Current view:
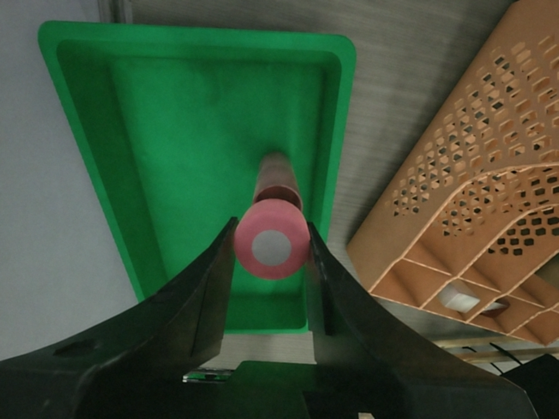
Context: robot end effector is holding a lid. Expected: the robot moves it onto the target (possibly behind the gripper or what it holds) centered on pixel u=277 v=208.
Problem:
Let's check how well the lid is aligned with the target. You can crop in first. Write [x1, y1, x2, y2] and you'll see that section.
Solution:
[190, 150, 330, 290]
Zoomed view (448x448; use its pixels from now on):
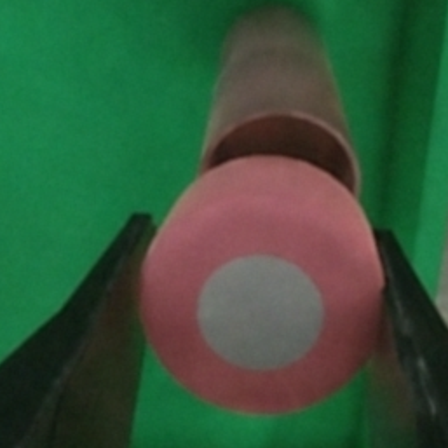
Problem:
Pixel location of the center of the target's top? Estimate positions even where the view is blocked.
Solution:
(279, 186)
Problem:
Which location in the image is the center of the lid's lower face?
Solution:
(267, 259)
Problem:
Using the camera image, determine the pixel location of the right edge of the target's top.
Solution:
(361, 184)
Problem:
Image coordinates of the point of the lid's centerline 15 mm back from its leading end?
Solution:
(263, 289)
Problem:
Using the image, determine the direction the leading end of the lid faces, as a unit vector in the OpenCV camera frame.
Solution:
[0.02, -0.28, 0.96]
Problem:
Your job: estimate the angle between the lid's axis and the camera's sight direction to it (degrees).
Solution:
22.2°
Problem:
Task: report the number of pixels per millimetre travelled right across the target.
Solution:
4.0
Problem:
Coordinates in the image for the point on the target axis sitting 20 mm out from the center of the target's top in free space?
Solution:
(281, 226)
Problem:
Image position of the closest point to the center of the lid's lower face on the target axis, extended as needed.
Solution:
(282, 262)
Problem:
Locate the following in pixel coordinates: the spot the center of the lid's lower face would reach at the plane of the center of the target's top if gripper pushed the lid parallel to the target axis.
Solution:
(266, 183)
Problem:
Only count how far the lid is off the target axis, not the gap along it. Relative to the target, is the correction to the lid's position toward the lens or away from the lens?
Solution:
Away from the lens
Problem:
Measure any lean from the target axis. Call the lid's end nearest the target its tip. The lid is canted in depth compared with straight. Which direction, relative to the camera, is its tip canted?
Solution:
Away from the camera
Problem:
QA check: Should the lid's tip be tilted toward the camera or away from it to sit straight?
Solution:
The tip should be tilted 11.3° toward the camera.
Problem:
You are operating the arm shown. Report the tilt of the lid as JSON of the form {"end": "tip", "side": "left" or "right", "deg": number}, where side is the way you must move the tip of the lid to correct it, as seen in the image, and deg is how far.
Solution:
{"end": "tip", "side": "left", "deg": 2.9}
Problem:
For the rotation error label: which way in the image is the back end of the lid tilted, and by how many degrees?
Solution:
Left, 2.9°
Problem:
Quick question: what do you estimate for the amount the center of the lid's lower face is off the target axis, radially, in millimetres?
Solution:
3.2 mm
